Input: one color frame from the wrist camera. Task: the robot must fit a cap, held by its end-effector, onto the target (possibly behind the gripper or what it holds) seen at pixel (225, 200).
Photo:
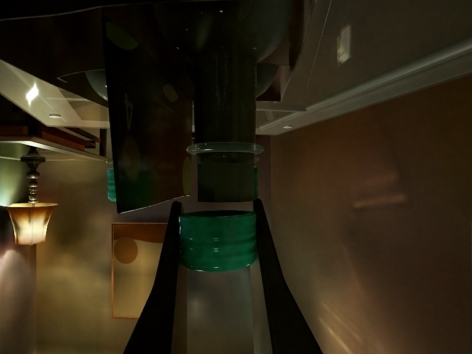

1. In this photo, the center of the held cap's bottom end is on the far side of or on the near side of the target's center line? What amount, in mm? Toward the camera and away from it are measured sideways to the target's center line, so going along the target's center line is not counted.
Hard to tell from this view: somewhere between 12.0 mm to the near side and 12.0 mm to the far side. I'd look again from closer, or from another side.
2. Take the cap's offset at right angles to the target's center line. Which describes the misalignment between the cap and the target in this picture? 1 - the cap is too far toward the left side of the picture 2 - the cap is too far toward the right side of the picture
1
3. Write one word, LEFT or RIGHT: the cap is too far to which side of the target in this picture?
LEFT
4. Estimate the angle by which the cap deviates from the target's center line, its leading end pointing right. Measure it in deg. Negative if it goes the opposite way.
-1
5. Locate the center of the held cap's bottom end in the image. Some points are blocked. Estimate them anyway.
[217, 213]
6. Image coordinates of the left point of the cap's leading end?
[178, 214]
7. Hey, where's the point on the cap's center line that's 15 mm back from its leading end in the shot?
[218, 258]
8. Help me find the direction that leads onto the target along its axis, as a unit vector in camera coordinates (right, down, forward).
[-0.01, -1.00, 0.01]
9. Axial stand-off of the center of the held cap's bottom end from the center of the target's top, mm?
3.9 mm
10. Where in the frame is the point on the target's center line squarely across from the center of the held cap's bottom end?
[225, 212]
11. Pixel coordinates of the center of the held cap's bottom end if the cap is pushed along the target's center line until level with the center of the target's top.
[217, 201]
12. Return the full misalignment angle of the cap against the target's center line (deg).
1°
